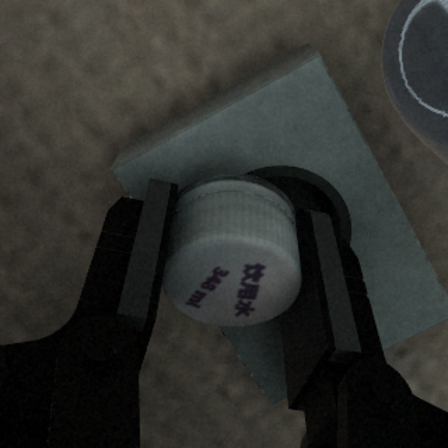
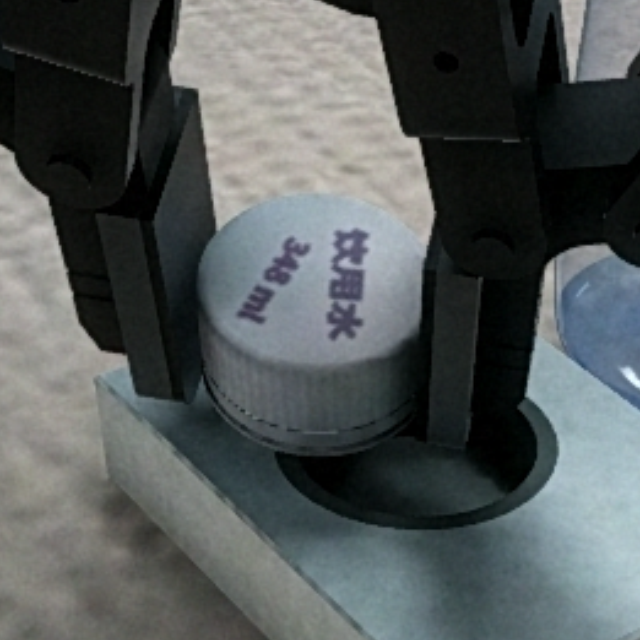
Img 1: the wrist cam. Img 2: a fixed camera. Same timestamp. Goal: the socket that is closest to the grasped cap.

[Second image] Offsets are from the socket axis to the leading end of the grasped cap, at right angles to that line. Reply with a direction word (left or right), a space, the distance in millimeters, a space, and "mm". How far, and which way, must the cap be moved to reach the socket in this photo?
right 13 mm
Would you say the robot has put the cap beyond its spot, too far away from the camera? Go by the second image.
Yes
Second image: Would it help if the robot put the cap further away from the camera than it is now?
No
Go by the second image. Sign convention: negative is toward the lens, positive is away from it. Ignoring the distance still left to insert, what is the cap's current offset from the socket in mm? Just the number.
7
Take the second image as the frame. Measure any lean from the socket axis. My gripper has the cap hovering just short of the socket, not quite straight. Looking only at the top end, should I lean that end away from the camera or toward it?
Away from the camera.
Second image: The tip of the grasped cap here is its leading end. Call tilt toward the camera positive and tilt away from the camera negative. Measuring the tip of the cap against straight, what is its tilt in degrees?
-19°
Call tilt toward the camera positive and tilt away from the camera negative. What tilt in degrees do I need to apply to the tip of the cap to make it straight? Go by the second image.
+19°
